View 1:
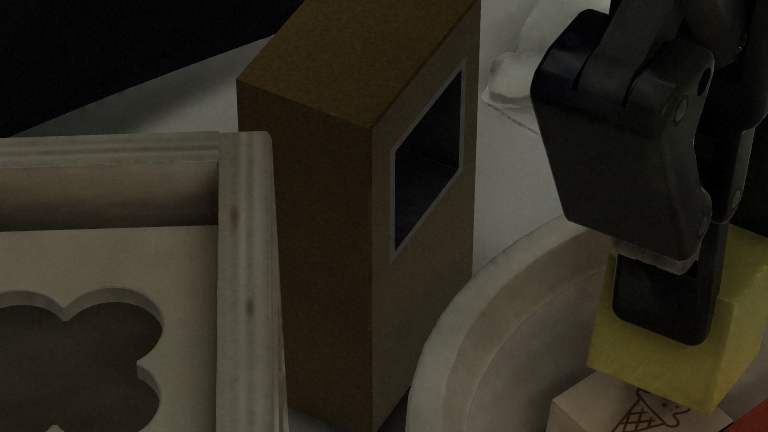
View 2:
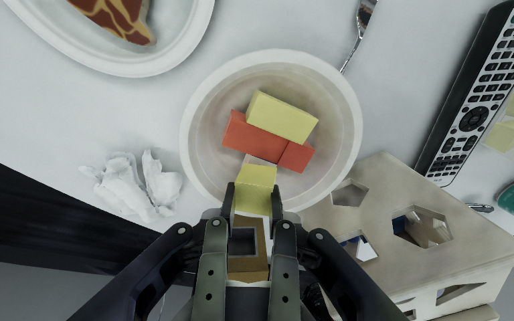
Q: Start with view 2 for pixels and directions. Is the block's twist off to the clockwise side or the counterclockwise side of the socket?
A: clockwise
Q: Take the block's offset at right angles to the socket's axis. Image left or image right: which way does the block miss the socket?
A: Image right
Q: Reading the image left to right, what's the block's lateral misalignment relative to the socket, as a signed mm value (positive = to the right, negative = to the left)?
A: +13.9 mm
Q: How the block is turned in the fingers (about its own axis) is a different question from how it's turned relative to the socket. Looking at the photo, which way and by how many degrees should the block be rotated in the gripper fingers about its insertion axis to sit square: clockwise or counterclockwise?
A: counterclockwise, 10°
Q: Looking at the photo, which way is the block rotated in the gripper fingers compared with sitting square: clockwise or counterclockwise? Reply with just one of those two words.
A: clockwise
